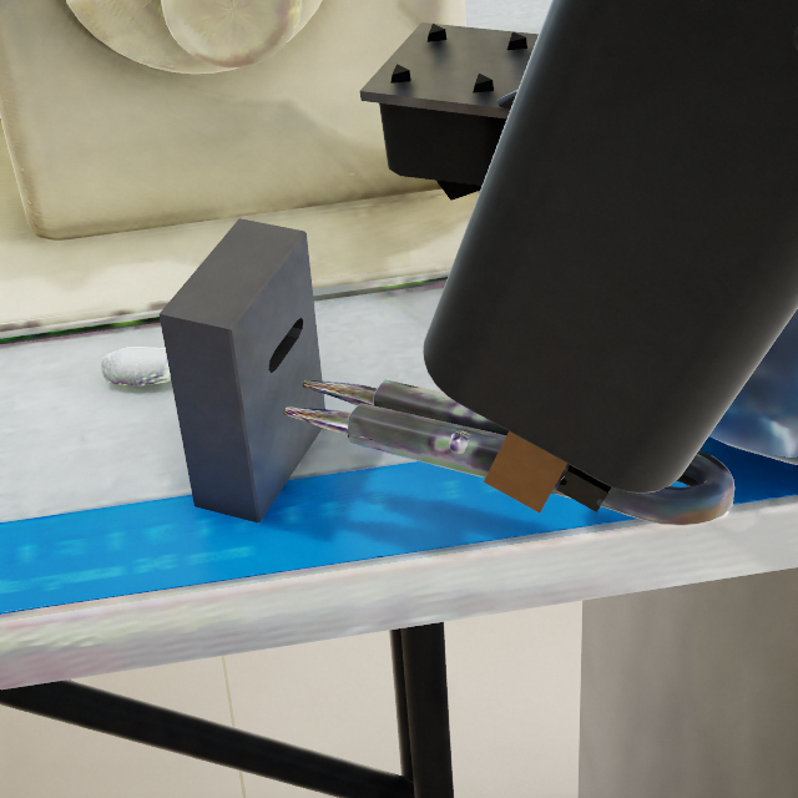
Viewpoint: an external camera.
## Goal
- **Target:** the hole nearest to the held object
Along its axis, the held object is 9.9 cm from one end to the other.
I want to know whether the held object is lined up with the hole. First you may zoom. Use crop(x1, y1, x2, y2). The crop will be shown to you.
crop(150, 170, 550, 570)
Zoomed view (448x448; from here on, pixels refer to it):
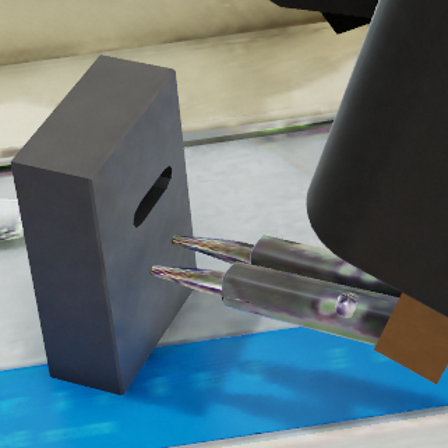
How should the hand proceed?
Shift the held object 0.011 m toward the top of the picture and 0.005 m away from the viewer. Then push it straight in.
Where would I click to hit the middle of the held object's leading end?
(162, 253)
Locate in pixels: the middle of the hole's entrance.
(153, 196)
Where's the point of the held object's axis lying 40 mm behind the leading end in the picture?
(349, 298)
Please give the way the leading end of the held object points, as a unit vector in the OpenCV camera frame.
[-0.92, -0.22, 0.32]
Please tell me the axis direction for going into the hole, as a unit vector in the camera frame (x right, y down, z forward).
[-0.92, -0.21, 0.32]
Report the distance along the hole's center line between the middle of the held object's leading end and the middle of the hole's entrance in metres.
0.007 m
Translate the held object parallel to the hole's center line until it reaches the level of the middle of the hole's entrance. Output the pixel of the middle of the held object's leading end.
(131, 246)
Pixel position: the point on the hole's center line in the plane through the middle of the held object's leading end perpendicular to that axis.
(183, 203)
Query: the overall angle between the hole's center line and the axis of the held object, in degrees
0°
